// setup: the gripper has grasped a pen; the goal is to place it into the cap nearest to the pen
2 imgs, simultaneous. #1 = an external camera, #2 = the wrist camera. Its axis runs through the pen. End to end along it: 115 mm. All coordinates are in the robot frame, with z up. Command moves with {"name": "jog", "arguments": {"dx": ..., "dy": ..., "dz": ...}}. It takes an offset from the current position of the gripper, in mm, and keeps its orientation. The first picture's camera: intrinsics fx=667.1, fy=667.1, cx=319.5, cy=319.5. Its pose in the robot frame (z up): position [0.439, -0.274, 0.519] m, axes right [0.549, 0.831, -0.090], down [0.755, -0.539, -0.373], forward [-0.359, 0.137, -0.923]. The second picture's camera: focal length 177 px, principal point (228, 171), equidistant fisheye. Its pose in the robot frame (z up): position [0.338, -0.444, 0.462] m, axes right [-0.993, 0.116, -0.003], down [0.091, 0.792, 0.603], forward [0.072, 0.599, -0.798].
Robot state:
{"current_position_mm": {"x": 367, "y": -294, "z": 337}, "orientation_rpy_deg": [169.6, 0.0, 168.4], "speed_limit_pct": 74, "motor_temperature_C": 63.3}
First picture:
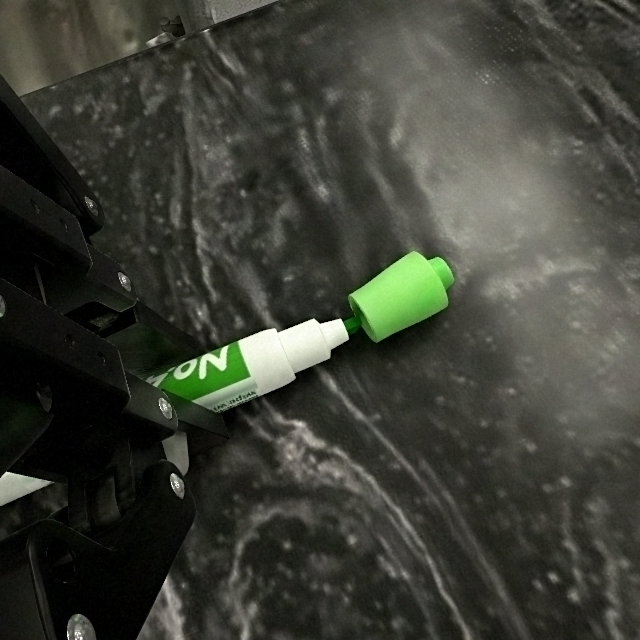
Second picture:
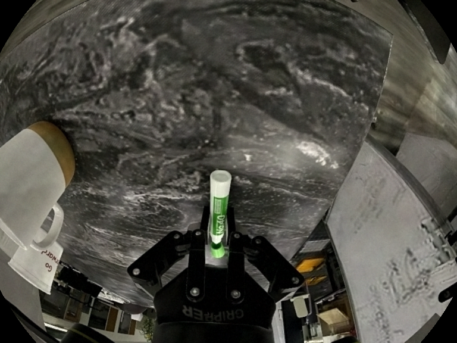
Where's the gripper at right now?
{"x": 367, "y": -294, "z": 337}
